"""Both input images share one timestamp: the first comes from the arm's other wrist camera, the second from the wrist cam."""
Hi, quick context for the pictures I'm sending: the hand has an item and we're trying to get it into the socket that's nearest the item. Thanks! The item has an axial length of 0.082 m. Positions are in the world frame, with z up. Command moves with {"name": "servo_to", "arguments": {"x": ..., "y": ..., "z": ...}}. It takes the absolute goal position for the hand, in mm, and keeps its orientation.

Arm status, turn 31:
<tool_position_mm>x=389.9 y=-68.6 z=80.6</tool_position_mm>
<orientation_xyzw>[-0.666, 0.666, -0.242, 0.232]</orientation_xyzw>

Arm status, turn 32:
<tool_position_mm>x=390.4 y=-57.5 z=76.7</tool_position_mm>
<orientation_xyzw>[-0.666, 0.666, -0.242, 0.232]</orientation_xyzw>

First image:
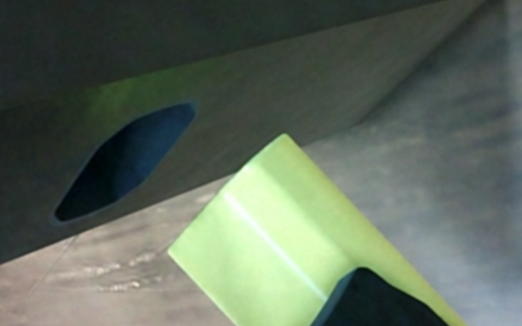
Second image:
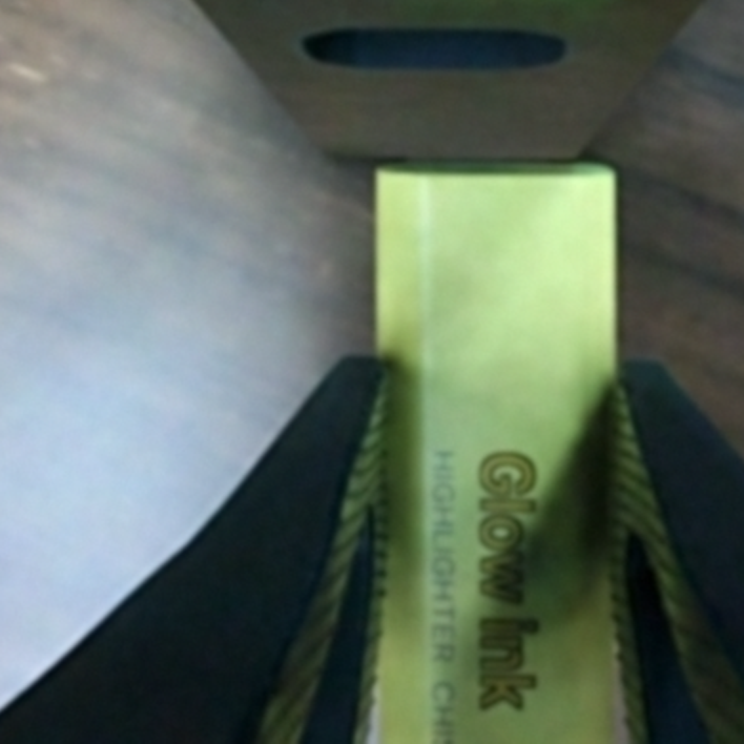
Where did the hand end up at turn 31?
x=389.9 y=-68.6 z=80.6
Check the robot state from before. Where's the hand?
x=390.4 y=-57.5 z=76.7
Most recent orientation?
[-0.666, 0.666, -0.242, 0.232]
